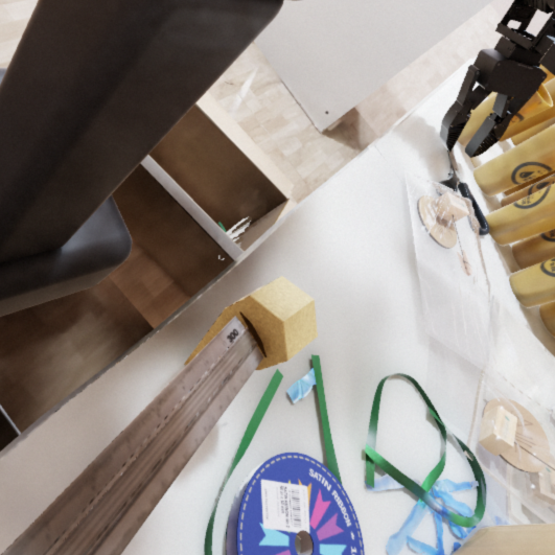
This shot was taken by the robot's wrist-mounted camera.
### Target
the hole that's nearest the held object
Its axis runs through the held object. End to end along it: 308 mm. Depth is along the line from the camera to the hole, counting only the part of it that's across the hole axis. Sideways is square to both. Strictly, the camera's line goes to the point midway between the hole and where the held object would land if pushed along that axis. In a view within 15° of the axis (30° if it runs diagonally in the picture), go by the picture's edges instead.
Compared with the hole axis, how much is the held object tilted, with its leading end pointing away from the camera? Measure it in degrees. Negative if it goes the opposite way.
+15
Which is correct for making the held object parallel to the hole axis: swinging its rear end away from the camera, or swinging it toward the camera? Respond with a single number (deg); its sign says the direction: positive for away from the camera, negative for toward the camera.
+15
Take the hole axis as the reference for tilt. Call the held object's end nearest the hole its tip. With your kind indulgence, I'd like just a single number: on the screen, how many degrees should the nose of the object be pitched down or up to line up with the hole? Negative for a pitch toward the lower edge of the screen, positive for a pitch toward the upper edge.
-8°
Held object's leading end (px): (250, 336)
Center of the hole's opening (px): (254, 333)
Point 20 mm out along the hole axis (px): (235, 347)
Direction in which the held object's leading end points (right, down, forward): [0.46, -0.25, 0.85]
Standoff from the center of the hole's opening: 4.7 mm
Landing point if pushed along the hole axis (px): (254, 333)
